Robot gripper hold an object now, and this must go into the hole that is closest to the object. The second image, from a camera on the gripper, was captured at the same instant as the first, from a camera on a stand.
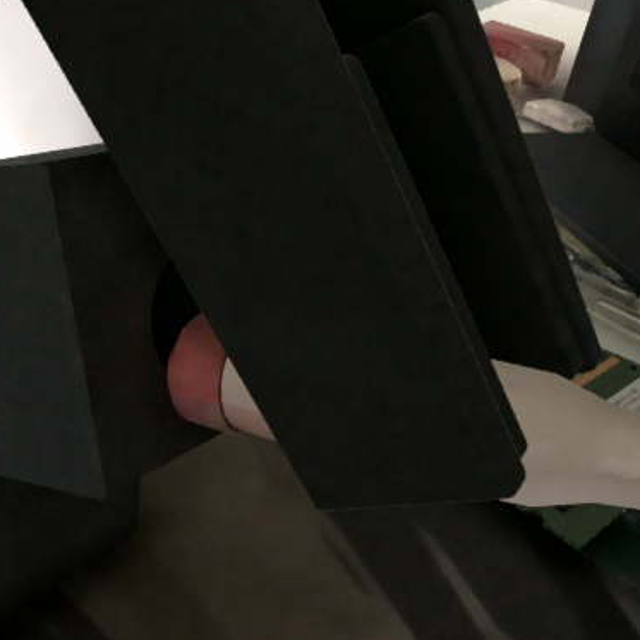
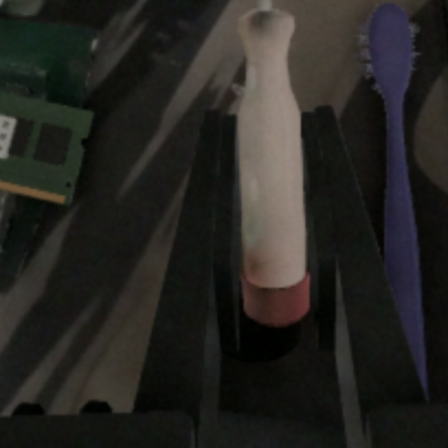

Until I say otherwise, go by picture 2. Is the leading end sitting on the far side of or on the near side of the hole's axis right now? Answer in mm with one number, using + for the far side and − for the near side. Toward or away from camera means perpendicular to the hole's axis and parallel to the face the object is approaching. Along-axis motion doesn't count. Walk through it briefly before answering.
Picture 2: leading end at [276, 312], hole at [257, 330]
Picture 1: leading end at [196, 364], hole at [203, 315]
Let g be the gap along the axis, d the offset away from picture 2's camera, and s the offset to the right in picture 2
s ≈ 4.5 mm
In picture 2 it looks 3.5 mm out along the axis: 0.8 g + 0.6 d - 0.01 s = 3.5
In picture 1 it looks 6.4 mm across the axis (down is positive): 0.88 d + 0.48 s = 6.4
Solving: g = 0.8 mm, d = 4.8 mm
Answer: 4.8

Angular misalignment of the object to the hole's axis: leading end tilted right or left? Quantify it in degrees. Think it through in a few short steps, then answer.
Leading end at [276, 312]
50 mm back along its center line: [268, 93]
If it were straight, that would be at [273, 100]
The difference has a component of 4.8 px left
At about 4.59 px/mm, that's 4.8 / 4.59 = 1.0 mm
Its rear end leans asin(1.0 / 50) = 1° that way, so its leading end points right
Answer: Right, 1°

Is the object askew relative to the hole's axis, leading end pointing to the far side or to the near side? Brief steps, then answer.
If it were straight, the object would be seen about 54° from end-on
It's seen about 61° from end-on
Its rear end leans 61 - 54 = 7° to the far side, so its leading end points to the near side
Answer: Near side
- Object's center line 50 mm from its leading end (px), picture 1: [588, 450]
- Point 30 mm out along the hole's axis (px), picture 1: [405, 327]
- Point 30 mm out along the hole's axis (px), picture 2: [254, 202]
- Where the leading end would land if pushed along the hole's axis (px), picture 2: [276, 314]
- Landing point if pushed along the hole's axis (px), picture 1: [192, 364]
